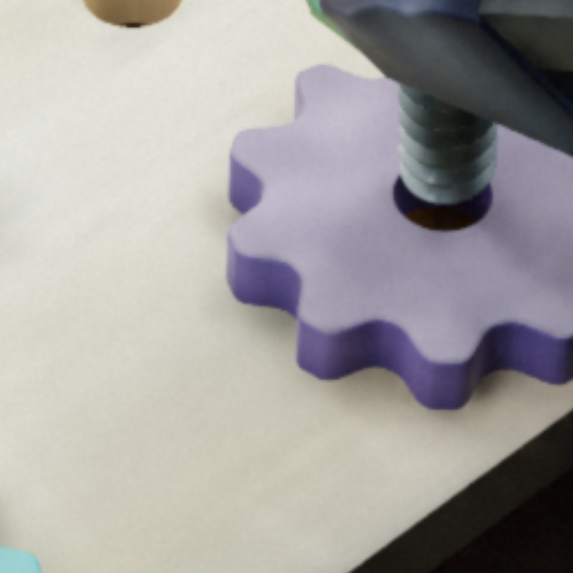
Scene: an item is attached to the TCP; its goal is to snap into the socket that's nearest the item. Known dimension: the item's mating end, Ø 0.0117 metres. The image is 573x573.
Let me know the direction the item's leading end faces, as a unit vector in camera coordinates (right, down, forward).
[-0.04, 0.55, 0.83]

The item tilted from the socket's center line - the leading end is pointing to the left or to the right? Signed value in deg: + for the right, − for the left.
2

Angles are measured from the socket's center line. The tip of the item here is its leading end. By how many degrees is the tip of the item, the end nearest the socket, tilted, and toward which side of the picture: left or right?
2° to the right

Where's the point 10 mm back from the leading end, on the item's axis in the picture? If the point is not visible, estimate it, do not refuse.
[445, 127]

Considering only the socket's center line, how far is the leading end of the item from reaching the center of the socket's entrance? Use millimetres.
3.7 mm

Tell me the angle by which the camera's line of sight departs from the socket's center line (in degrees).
43°

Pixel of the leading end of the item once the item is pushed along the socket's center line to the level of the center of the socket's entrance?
[443, 194]

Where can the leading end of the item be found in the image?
[444, 172]

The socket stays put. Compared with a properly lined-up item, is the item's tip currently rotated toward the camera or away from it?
The tip is rotated 11° away from the camera.

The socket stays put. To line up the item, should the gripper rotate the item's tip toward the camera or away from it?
Rotate the tip 11° toward the camera.

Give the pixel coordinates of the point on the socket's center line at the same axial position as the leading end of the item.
[444, 172]

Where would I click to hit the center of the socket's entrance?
[442, 193]

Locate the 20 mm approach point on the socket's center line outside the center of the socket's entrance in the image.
[452, 77]
